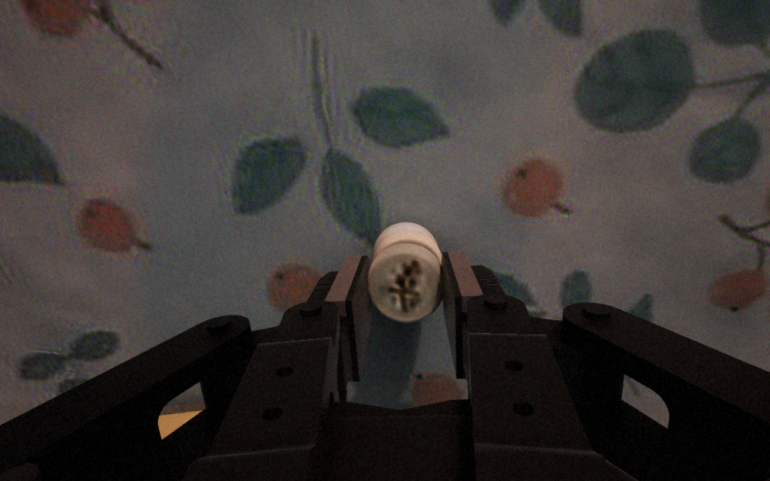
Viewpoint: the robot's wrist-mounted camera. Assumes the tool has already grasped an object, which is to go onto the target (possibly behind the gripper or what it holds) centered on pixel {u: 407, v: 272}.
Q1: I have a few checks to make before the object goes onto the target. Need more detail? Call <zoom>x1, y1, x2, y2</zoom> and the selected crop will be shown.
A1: <zoom>320, 230, 450, 360</zoom>
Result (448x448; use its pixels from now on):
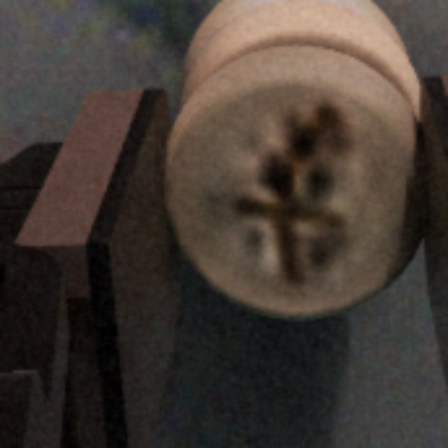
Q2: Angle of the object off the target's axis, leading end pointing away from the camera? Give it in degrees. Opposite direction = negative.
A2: 8
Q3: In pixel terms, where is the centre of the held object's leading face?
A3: [297, 164]
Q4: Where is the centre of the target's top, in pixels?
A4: [301, 145]
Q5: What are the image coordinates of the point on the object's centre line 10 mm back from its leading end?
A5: [295, 199]
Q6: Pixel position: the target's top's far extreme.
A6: [301, 252]
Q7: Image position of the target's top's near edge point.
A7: [302, 30]
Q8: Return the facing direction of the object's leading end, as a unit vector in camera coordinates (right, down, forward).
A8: [0.07, -0.23, 0.97]
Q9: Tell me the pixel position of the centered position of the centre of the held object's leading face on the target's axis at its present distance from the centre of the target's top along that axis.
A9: [301, 162]
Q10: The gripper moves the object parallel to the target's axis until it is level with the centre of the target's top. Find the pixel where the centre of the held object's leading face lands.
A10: [298, 146]
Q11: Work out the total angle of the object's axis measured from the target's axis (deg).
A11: 8
